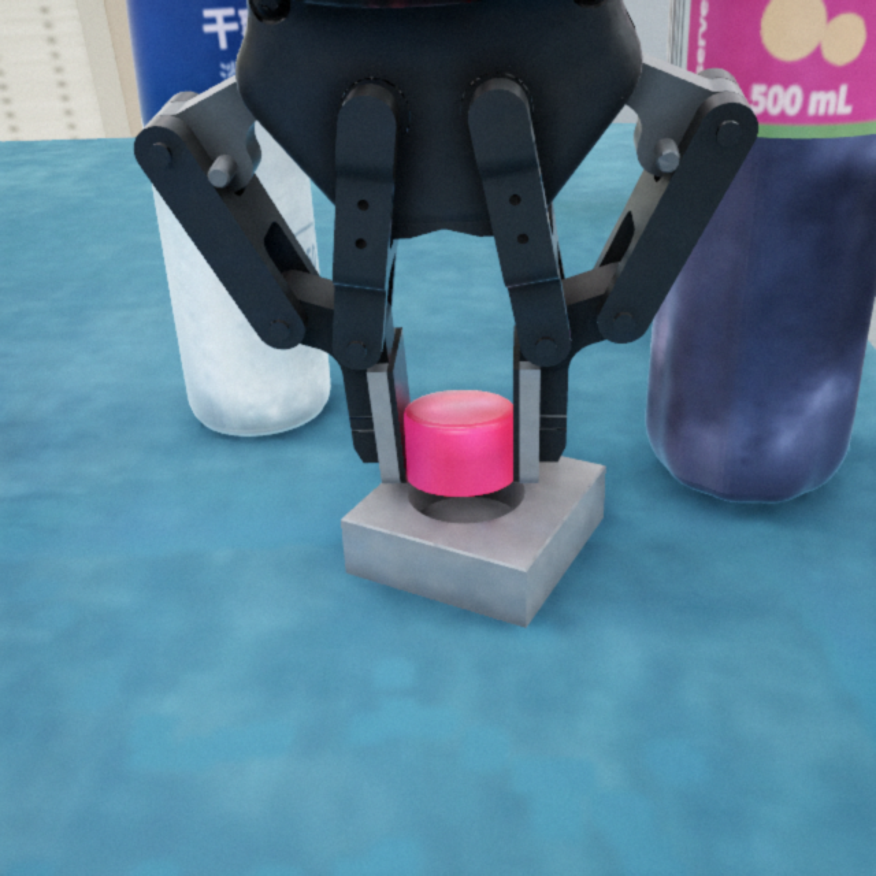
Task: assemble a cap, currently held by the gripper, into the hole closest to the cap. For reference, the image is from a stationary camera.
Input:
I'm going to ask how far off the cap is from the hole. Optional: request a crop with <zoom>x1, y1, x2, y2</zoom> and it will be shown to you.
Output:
<zoom>330, 310, 580, 560</zoom>
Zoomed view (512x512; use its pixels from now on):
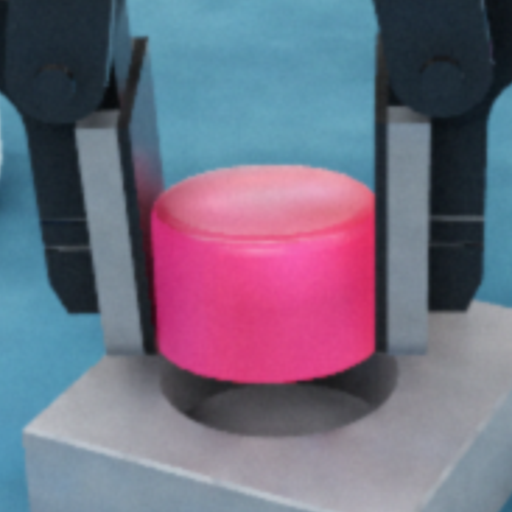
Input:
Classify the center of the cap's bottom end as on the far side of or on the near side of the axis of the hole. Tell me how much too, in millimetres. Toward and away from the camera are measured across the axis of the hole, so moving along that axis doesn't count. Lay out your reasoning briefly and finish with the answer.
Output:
Leading end at (268, 334), hole at (278, 371)
Gap along the axis ≈ 4.5 mm
Pushed straight in, it lands at (269, 363)
Its miss has a component of 8.3 px to the far side
Scale that way ≈ 3.93 px/mm
Offset = 8.3 / 3.93 = 2.1 mm
Answer: far side, 2.1 mm
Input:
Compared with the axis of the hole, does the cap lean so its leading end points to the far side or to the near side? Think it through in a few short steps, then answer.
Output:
Leading end at (268, 334)
10 mm back along its center line: (267, 264)
If it were straight, that would be at (266, 267)
The difference has a component of 4.0 px to the far side
At about 3.67 px/mm, that's 4.0 / 3.67 = 1.1 mm
Its tail end leans asin(1.1 / 10) = 6° that way, so its leading end points to the near side
Answer: near side
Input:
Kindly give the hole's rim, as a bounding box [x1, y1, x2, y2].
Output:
[158, 311, 399, 437]
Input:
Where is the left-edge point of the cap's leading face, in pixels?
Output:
(156, 336)
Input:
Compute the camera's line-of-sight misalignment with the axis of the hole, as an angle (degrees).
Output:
58°
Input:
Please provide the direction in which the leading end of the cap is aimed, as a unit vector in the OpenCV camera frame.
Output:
[0.03, 0.93, 0.38]
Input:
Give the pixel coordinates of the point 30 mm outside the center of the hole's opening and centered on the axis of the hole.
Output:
(272, 167)
